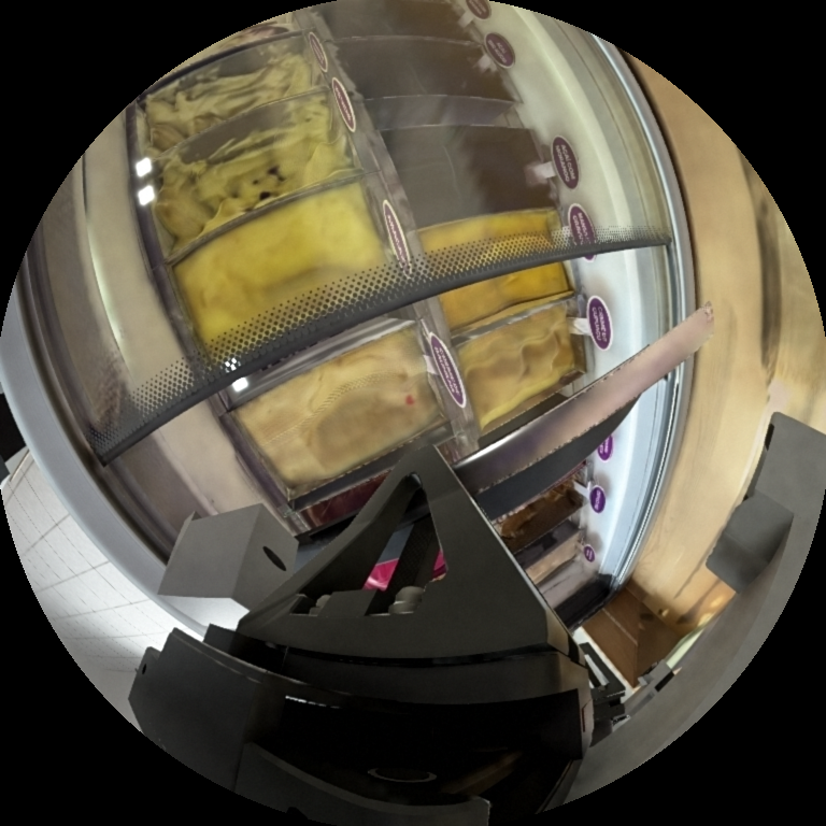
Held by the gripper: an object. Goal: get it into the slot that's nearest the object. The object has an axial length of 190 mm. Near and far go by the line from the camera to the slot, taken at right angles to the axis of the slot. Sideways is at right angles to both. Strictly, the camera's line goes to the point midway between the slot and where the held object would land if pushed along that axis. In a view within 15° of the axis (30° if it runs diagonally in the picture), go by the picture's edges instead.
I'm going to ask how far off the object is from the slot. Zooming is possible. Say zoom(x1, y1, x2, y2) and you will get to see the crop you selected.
zoom(160, 390, 490, 720)
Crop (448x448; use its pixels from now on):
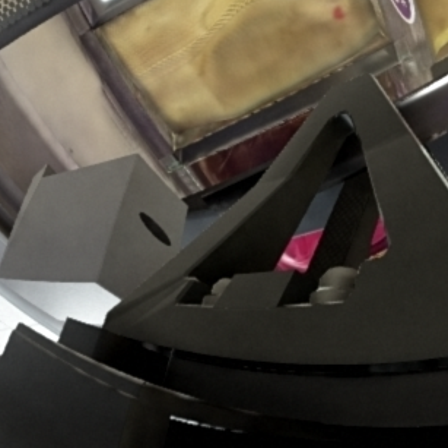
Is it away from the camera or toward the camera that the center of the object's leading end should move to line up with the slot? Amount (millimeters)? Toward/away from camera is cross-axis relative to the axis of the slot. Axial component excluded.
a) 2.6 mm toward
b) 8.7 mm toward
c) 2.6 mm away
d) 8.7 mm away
c
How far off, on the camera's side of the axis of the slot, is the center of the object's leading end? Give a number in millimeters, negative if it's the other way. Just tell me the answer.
+2.6
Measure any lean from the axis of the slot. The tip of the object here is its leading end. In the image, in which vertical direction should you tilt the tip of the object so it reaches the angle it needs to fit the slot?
Up
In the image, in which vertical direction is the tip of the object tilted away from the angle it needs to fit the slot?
Down
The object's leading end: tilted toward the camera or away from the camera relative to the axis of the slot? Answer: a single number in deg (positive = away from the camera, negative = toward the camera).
+12
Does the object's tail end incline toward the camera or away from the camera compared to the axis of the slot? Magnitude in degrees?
12 degrees toward
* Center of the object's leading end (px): (220, 211)
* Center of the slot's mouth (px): (155, 229)
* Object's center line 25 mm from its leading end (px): (282, 185)
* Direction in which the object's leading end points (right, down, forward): [-0.84, 0.49, 0.21]
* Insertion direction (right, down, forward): [-0.94, 0.33, 0.07]
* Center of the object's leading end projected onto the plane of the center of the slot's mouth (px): (149, 224)
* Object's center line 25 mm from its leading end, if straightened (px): (293, 194)
